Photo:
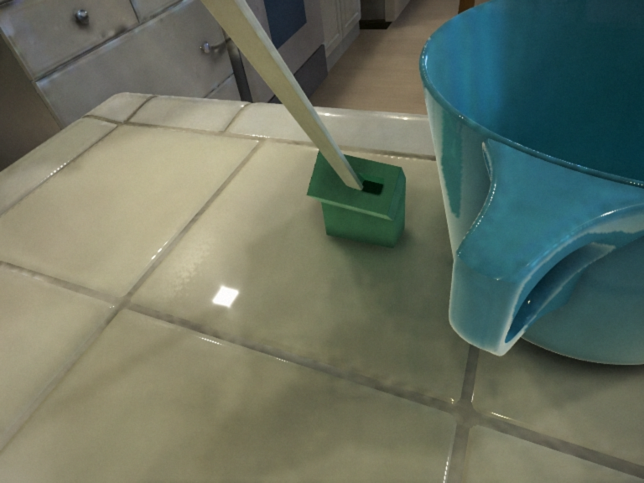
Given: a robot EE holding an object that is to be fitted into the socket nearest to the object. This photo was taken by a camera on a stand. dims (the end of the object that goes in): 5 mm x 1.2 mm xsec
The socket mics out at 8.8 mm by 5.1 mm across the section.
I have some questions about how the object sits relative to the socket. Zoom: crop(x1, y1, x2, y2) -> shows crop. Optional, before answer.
crop(310, 130, 410, 230)
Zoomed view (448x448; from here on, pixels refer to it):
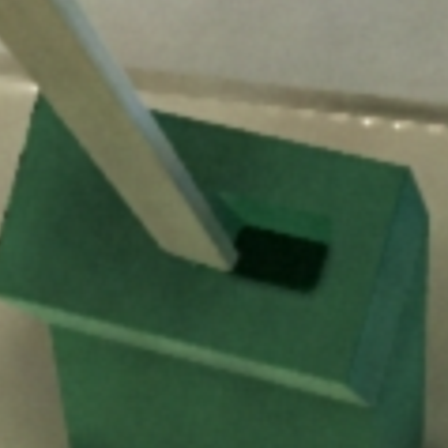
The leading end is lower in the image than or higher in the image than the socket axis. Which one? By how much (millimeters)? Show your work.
Leading end at [201, 252], socket at [259, 240]
Gap along the axis ≈ 6.2 mm
Pushed straight in, it lands at [220, 269]
Its miss has a component of 26.3 px toward the bottom of the picture
Scale that way ≈ 15.53 px/mm
Offset = 26.3 / 15.53 = 1.7 mm
Answer: 1.7 mm lower
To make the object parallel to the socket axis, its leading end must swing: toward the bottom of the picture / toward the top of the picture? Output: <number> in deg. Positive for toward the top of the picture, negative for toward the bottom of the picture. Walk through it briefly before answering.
Leading end at [201, 252]
30 mm back along its center line: [77, 84]
If it were straight, that would be at [70, 141]
The difference has a component of 56.7 px toward the top of the picture
At about 22.02 px/mm, that's 56.7 / 22.02 = 2.6 mm
Its back end leans asin(2.6 / 30) = 5° that way, so its leading end points toward the bottom of the picture
Answer: 5
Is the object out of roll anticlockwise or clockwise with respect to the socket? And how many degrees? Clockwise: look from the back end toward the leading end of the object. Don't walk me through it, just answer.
4° clockwise
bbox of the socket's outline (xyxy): [184, 187, 337, 295]
